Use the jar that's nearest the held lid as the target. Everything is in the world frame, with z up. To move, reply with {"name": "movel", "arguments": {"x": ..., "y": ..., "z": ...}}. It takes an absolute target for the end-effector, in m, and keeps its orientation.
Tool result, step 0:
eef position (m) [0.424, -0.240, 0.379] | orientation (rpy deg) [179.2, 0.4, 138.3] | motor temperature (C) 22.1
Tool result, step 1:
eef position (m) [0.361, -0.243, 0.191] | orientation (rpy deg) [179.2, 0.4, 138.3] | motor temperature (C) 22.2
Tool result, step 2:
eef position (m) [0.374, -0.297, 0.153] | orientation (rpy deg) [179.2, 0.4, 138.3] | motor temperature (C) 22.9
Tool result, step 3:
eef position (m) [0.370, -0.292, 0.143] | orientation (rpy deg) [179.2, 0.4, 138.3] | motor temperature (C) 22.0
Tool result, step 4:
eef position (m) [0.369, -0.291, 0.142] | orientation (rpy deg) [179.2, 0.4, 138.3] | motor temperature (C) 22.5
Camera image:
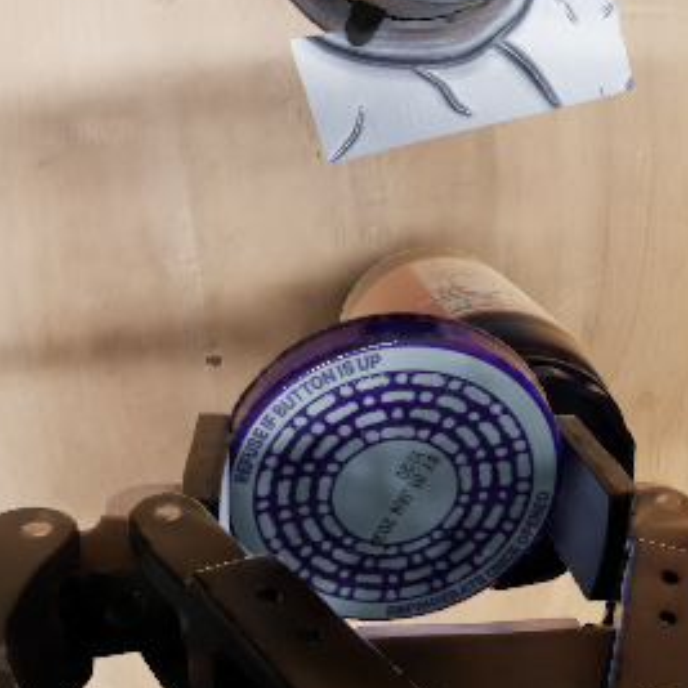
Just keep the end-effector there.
{"name": "movel", "arguments": {"x": 0.369, "y": -0.291, "z": 0.142}}

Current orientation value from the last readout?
[179.2, 0.4, 138.3]

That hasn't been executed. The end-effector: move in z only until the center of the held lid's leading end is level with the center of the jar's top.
{"name": "movel", "arguments": {"x": 0.369, "y": -0.291, "z": 0.116}}
